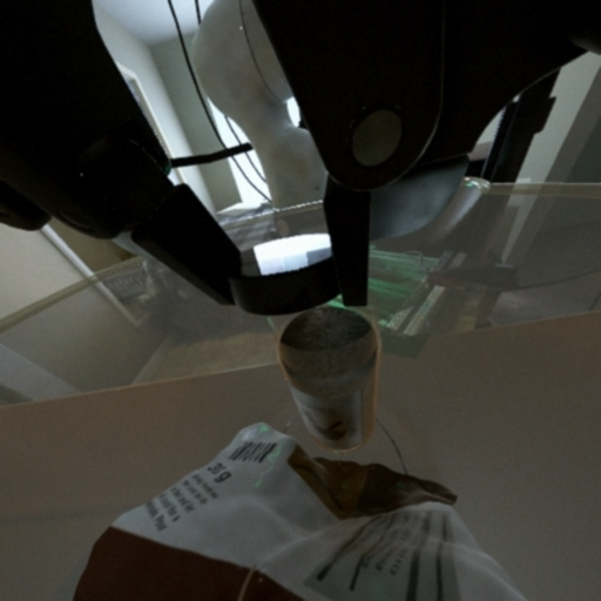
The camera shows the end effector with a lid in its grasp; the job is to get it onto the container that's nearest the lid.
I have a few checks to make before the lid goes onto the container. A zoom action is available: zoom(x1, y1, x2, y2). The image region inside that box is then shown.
zoom(200, 210, 450, 460)
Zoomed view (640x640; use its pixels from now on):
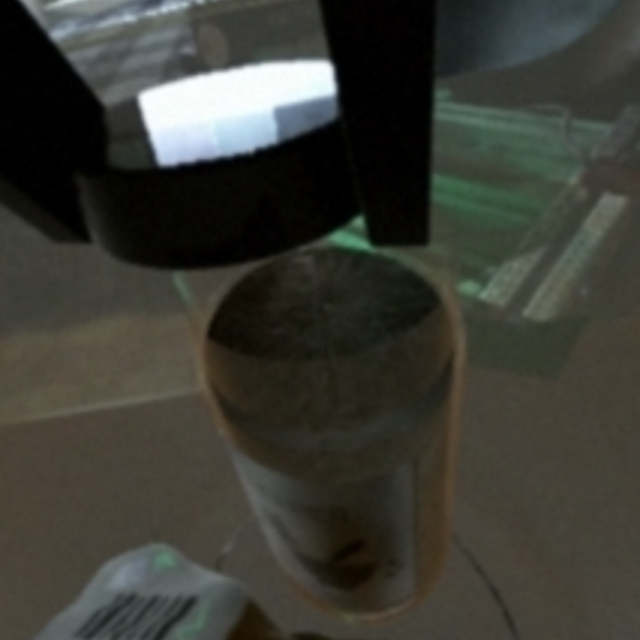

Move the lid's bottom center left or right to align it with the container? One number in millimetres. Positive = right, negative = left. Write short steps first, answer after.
Bottom at (236, 184), container at (320, 317)
Gap along the axis ≈ 21.7 mm
Pushed straight on, it lands at (263, 288)
Its miss has a component of 49.3 px left
Scale that way ≈ 5.88 px/mm
Offset = 49.3 / 5.88 = 8.4 mm
=> +8.4

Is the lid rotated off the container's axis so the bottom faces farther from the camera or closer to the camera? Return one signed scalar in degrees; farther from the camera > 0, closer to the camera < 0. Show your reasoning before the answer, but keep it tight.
If it were straight, the lid would be seen about 61° from end-on
It's seen about 66° from end-on
Its back end leans 66 - 61 = 5° farther from the camera, so its bottom points closer to the camera
=> -5

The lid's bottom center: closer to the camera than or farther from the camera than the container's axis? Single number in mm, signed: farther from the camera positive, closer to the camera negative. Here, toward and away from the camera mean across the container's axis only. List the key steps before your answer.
Bottom at (236, 184), container at (320, 317)
Gap along the axis ≈ 21.7 mm
Pushed straight on, it lands at (263, 288)
Its miss has a component of 40.0 px farther from the camera
Scale that way ≈ 4.14 px/mm
Offset = 40.0 / 4.14 = 9.7 mm
=> +9.7
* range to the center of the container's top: 7.8 cm
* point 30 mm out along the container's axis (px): (291, 150)
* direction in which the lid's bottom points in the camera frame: [0.18, 0.85, 0.50]
